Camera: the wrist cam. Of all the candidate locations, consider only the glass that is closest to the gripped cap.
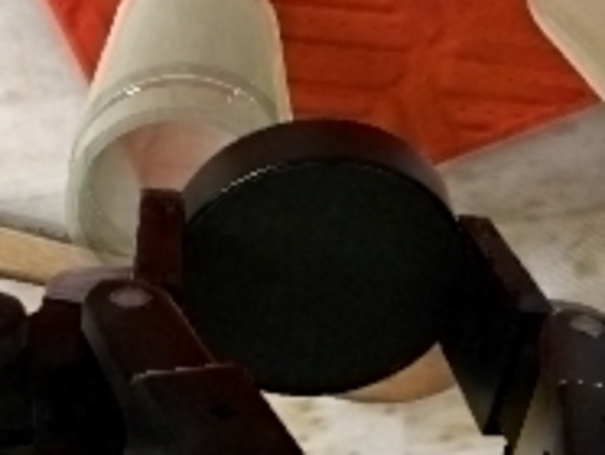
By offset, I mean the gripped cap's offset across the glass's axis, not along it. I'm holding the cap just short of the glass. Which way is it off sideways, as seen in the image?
Right.

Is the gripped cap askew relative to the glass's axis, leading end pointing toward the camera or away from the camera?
toward

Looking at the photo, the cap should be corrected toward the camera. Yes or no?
No

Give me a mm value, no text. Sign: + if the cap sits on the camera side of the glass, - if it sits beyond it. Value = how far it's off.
3

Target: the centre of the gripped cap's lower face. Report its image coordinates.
[313, 245]

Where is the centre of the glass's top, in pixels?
[178, 213]

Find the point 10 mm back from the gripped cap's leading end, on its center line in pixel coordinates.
[317, 281]

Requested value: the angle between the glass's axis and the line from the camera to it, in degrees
30°

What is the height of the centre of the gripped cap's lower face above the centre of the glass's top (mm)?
18 mm

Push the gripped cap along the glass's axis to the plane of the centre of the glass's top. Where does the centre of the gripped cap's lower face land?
[306, 195]

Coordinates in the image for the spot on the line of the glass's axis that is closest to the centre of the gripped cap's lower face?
[173, 264]
